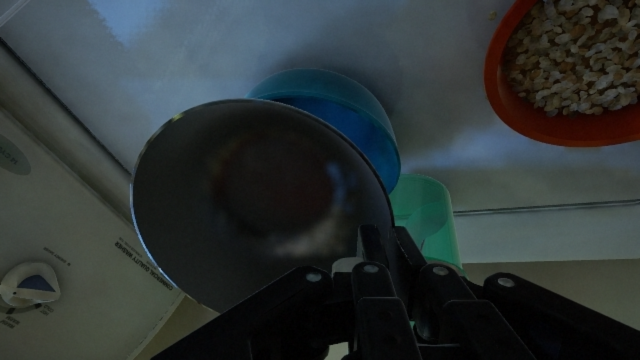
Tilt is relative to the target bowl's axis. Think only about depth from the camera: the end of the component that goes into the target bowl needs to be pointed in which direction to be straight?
Toward the camera
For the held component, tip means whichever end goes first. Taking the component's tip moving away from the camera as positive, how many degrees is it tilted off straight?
25°
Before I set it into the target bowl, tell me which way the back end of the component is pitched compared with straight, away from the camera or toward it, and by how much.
Toward the camera by 25°
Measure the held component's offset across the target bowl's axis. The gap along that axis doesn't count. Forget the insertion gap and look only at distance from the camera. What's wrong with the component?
Too close to the camera.
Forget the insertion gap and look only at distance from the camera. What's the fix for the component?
Move it away from the camera.
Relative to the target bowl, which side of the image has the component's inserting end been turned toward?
Right
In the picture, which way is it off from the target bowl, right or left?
left
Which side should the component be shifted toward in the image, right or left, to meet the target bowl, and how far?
Right, 15.3 mm
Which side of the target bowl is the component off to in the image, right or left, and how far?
Left, 15.3 mm
